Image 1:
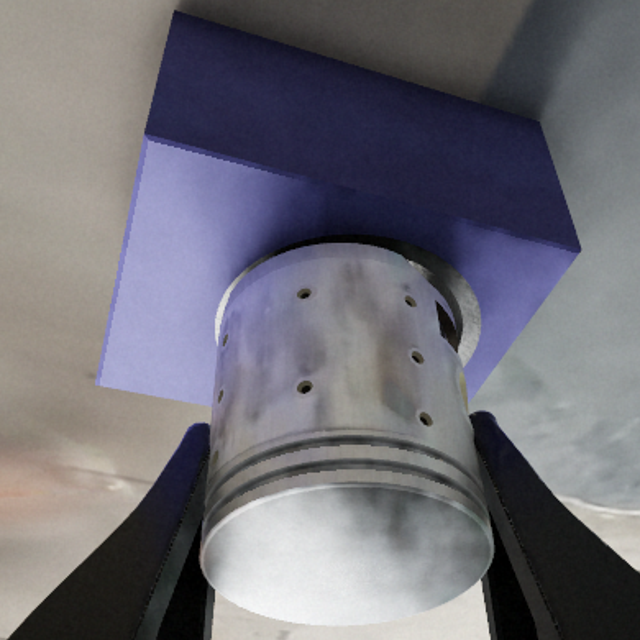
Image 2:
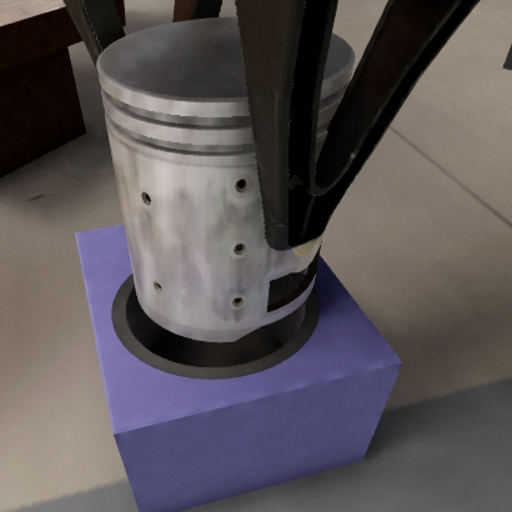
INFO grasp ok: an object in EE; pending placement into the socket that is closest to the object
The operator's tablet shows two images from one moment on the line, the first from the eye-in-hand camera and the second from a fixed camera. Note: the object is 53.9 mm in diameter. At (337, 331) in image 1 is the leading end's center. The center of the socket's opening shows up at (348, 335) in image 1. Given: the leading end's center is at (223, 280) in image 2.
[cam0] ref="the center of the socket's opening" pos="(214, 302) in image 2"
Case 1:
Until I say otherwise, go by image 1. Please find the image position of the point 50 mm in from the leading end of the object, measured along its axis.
(345, 523)
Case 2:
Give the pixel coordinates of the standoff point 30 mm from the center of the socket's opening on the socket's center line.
(352, 438)
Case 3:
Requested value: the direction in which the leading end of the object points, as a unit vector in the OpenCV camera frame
[-0.03, -0.74, 0.68]
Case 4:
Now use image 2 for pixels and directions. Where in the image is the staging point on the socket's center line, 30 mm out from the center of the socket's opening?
(211, 210)
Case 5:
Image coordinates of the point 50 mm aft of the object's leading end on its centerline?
(223, 97)
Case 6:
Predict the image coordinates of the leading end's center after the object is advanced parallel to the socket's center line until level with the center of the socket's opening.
(223, 290)
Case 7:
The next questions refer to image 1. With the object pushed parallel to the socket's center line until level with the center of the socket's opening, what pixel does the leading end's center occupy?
(336, 320)
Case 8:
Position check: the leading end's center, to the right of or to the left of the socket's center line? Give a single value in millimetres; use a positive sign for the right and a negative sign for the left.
-2.6
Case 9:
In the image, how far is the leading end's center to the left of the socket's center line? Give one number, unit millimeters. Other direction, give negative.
2.6
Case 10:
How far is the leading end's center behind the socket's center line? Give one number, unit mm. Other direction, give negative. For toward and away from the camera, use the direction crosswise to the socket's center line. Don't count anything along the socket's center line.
-5.6
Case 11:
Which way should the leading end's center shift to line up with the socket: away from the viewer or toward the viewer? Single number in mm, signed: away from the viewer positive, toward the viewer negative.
5.6
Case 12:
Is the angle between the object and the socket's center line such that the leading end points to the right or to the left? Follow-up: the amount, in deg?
Left, 1°
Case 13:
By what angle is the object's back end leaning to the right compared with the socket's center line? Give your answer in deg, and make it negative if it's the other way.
1
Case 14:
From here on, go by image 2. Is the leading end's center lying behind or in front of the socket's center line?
Behind
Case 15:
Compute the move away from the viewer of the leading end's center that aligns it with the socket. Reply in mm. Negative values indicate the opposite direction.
-5.4
